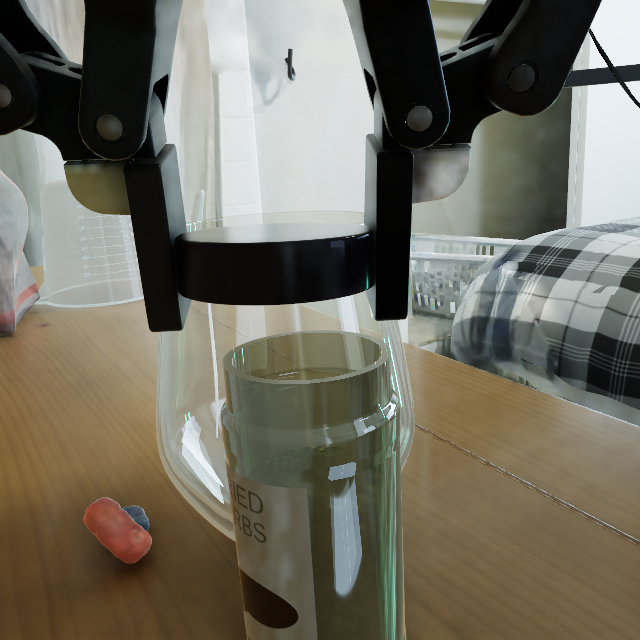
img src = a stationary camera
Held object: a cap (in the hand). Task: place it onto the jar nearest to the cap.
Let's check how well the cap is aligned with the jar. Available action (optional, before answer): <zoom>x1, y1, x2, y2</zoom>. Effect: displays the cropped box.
<zoom>120, 120, 480, 480</zoom>
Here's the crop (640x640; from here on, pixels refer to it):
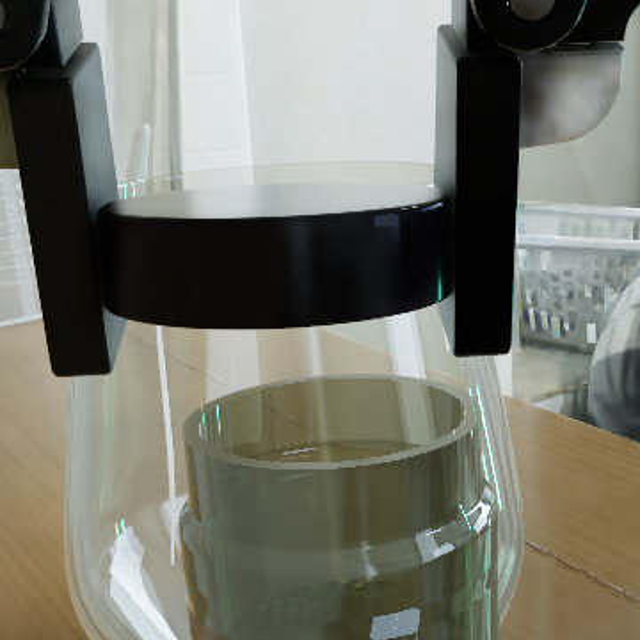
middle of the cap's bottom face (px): [281, 292]
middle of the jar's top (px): [332, 415]
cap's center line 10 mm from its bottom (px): [276, 214]
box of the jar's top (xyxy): [184, 373, 481, 469]
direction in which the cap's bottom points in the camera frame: [0.03, 0.97, 0.24]
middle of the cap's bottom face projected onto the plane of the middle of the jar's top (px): [290, 413]
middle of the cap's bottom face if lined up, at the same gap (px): [323, 293]
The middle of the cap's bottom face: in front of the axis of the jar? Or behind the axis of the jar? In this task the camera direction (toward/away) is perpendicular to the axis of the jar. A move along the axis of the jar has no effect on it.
behind
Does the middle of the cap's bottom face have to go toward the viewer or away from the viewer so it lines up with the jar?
toward
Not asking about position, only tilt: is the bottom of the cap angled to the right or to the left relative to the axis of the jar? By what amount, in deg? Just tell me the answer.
left, 1°
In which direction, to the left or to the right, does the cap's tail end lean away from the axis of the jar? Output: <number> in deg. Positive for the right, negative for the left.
1
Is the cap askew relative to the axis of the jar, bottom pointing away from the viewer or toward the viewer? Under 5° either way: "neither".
neither
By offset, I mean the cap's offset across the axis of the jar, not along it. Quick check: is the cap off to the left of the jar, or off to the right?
It's off to the left.
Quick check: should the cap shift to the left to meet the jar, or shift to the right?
It should shift to the right.
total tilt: 2°
